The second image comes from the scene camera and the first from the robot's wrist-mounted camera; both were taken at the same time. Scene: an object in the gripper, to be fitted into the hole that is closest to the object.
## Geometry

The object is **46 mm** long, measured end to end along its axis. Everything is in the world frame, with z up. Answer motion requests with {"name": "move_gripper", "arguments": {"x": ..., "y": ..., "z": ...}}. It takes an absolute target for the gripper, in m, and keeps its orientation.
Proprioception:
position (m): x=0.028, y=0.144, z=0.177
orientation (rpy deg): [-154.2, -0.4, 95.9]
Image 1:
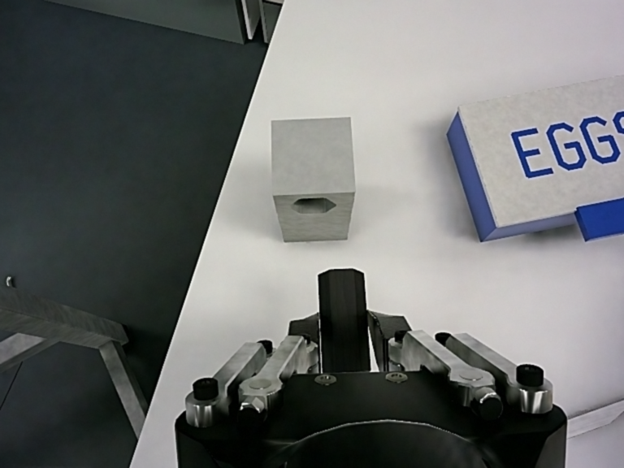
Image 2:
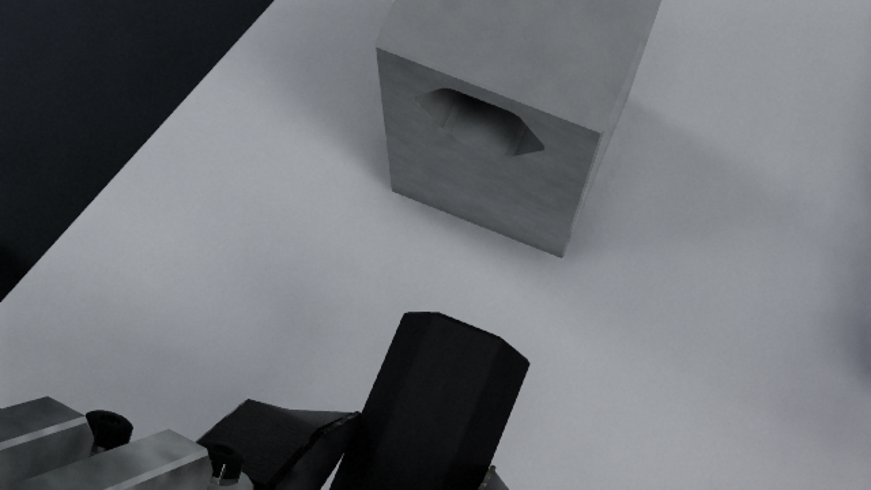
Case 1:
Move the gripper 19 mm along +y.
{"name": "move_gripper", "arguments": {"x": 0.028, "y": 0.163, "z": 0.177}}
